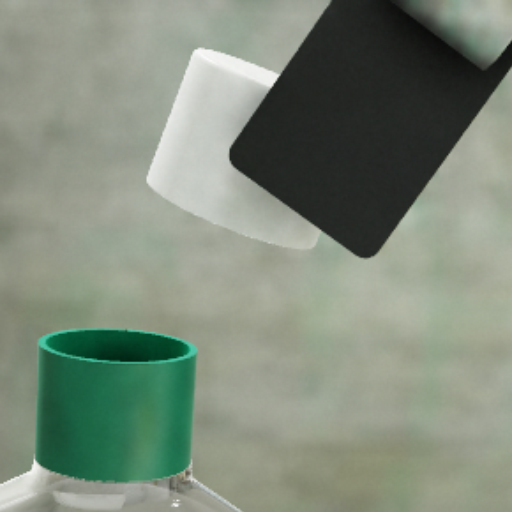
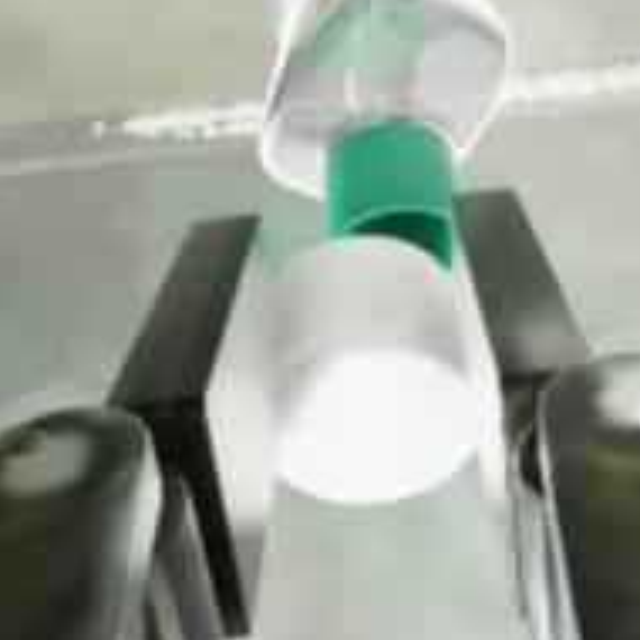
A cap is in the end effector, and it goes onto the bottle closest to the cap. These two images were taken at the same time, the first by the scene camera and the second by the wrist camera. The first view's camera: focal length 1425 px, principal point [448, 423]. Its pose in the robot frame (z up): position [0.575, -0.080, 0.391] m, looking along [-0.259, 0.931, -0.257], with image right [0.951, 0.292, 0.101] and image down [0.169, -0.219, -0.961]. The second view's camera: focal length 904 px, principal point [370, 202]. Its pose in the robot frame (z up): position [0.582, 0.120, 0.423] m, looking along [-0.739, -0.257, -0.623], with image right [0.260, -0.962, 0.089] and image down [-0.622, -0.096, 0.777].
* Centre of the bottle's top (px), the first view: [118, 345]
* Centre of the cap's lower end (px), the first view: [231, 212]
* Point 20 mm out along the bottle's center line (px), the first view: [125, 190]
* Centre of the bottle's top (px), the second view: [399, 250]
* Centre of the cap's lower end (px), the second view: [359, 315]
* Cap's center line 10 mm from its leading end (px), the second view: [367, 376]
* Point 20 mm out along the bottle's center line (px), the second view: [416, 377]
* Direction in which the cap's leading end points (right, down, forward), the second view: [-0.09, -0.56, 0.82]
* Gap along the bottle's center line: 17.7 mm
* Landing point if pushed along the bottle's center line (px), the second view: [348, 198]
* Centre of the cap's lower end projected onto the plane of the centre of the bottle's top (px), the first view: [223, 344]
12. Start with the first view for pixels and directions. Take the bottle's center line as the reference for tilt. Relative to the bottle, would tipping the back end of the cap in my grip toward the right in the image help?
No
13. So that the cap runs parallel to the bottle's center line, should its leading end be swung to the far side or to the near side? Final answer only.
Near side
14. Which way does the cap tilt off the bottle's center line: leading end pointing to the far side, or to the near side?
Far side
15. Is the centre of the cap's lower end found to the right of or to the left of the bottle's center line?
Right
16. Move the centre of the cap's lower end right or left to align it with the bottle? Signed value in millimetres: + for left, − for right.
13.6
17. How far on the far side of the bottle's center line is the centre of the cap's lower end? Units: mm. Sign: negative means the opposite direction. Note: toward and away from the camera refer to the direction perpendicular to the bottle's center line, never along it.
4.3
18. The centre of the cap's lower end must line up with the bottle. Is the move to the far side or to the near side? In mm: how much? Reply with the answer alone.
4.3 mm to the near side
